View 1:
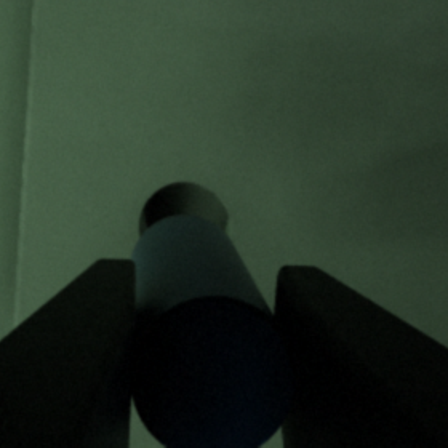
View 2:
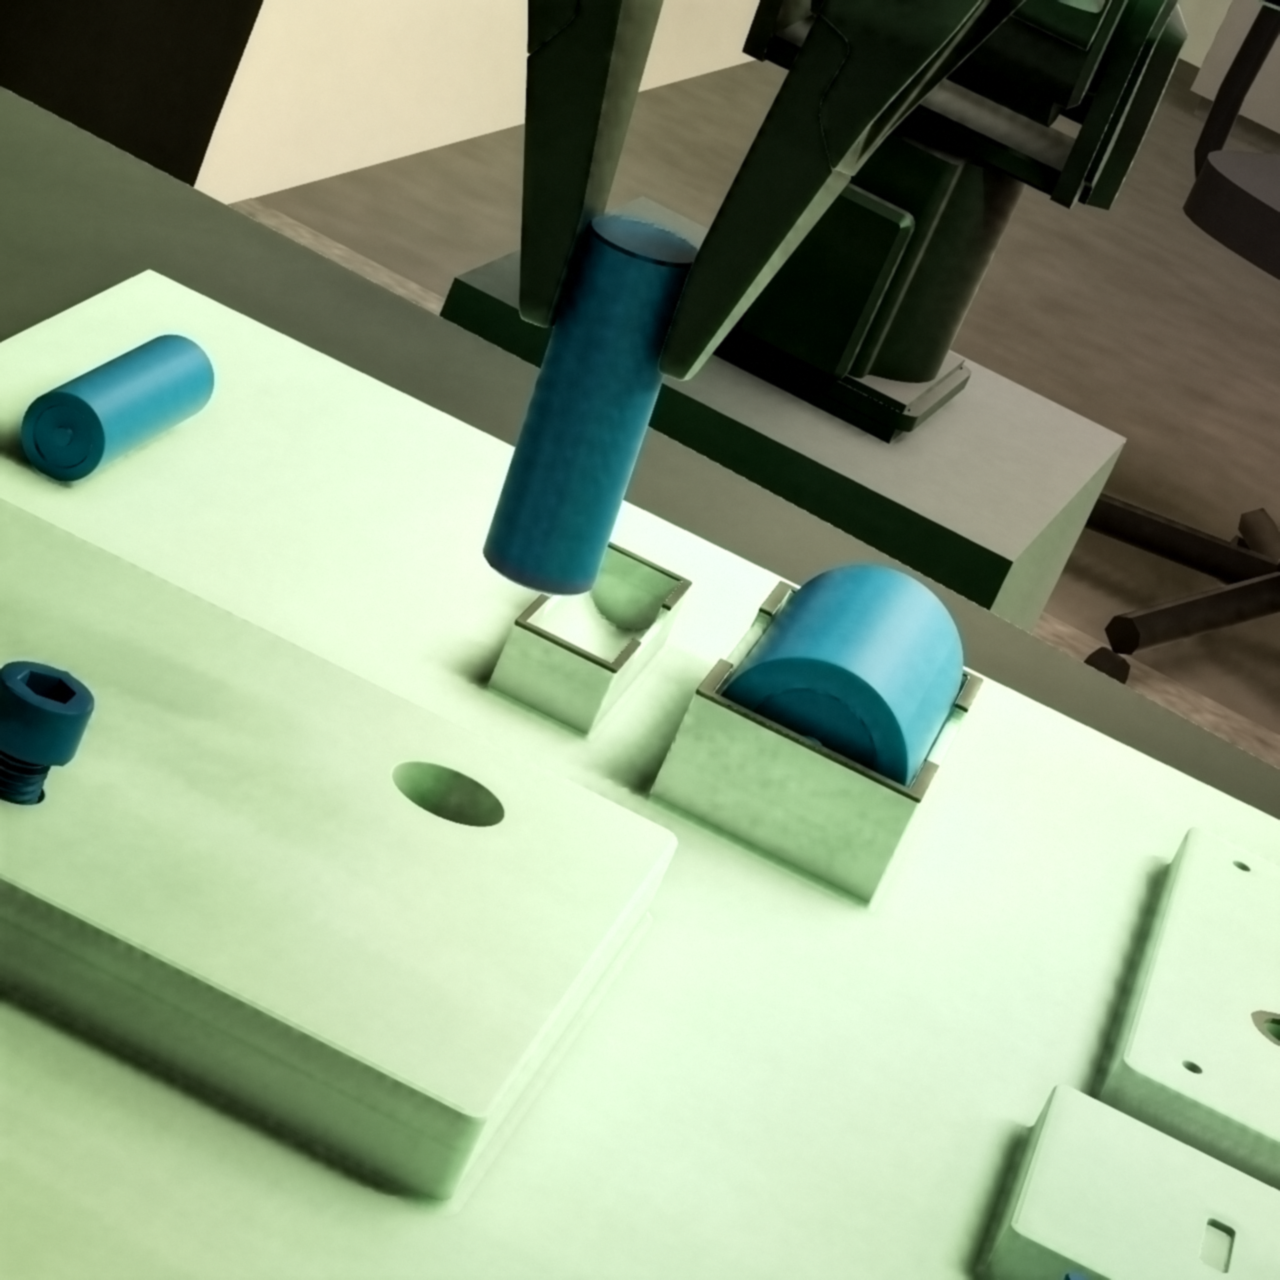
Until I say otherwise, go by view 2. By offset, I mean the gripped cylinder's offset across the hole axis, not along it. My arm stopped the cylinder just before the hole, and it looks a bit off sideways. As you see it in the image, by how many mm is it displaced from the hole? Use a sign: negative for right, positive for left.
+0.9 mm
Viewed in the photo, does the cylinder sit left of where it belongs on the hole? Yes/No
Yes
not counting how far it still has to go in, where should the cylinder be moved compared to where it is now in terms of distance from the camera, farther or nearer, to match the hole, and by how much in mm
farther, 1.9 mm
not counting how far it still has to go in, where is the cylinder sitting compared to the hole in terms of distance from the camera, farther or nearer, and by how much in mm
nearer, 1.9 mm
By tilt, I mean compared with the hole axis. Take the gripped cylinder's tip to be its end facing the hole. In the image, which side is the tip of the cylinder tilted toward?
Right
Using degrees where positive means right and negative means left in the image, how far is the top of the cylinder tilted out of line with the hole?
-5°
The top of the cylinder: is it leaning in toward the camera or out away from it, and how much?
In toward the camera, 2 degrees
